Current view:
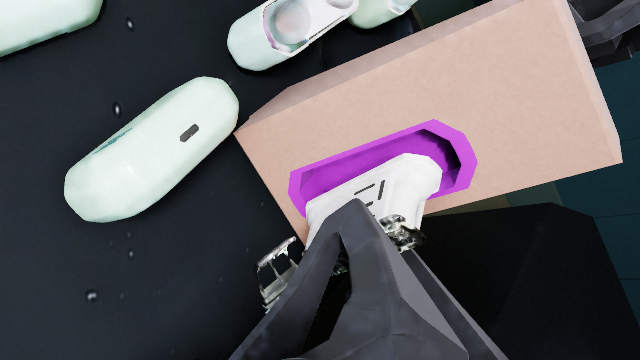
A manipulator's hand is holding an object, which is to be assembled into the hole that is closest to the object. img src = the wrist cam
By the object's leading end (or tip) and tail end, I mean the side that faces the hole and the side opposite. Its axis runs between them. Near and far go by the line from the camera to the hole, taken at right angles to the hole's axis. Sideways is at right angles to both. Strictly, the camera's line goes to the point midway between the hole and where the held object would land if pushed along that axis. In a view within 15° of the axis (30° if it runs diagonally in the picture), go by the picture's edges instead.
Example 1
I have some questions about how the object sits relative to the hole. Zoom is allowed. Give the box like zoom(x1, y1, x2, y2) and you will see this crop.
zoom(220, 0, 560, 340)
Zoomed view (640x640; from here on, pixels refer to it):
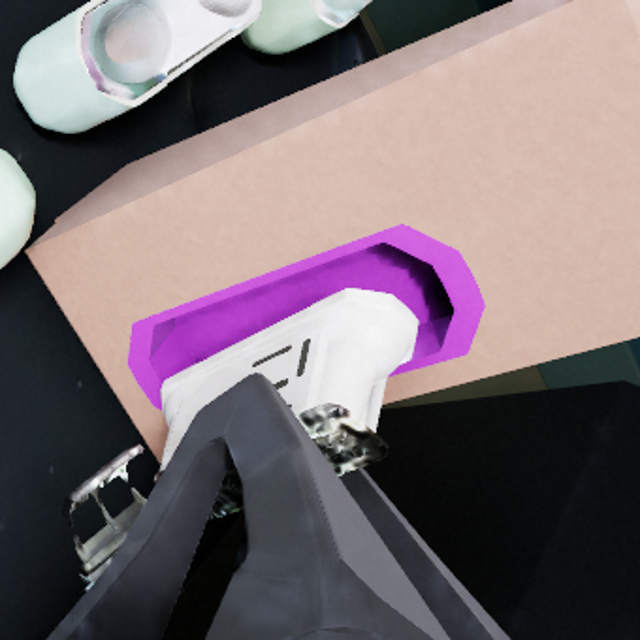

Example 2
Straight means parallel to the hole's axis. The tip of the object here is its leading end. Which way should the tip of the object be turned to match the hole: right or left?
Right

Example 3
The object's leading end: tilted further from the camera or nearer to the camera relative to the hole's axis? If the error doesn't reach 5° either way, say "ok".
nearer

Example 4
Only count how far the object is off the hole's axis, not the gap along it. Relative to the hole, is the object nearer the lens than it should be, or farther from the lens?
Farther

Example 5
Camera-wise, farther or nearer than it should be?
Farther

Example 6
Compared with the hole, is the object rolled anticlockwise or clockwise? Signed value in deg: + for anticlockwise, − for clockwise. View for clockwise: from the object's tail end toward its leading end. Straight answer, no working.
10

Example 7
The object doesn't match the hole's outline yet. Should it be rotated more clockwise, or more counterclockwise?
It should be rotated more clockwise.
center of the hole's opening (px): (289, 337)
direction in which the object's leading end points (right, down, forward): [0.23, -0.73, 0.65]
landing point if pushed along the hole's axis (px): (287, 352)
